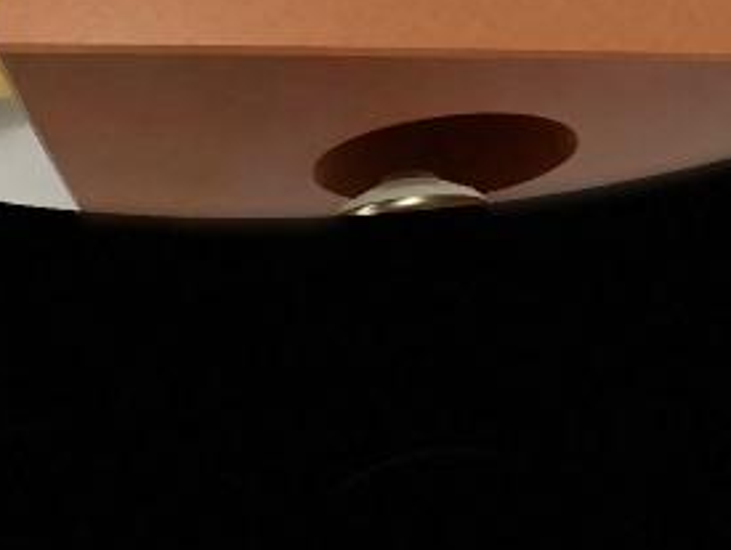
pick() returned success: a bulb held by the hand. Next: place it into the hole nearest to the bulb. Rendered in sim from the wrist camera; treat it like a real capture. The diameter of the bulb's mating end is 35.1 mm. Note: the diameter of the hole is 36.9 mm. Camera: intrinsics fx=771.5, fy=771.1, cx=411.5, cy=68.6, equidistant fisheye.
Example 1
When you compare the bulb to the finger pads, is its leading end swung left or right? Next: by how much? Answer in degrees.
Hard to tell from this view: somewhere between 15° left and 15° right. I'd look again from closer, or from another side.
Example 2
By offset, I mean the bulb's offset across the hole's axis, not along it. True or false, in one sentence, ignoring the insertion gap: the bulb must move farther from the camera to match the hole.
True, it must move farther from the camera.
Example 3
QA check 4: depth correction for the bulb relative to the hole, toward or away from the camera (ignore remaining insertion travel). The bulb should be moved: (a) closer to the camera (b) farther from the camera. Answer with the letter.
b
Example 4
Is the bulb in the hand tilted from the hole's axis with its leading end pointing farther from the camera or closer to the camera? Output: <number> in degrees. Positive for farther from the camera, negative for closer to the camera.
-3
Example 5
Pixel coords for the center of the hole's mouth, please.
(446, 164)
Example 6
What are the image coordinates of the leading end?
(407, 173)
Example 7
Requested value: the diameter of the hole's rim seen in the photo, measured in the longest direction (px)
268 px
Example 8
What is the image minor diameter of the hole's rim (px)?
84 px
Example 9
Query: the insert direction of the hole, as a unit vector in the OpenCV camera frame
[-0.11, -0.90, 0.43]
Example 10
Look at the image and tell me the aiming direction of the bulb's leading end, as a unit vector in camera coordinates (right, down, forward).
[-0.11, -0.92, 0.38]
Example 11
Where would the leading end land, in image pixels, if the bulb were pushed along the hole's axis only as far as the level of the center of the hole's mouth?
(406, 165)
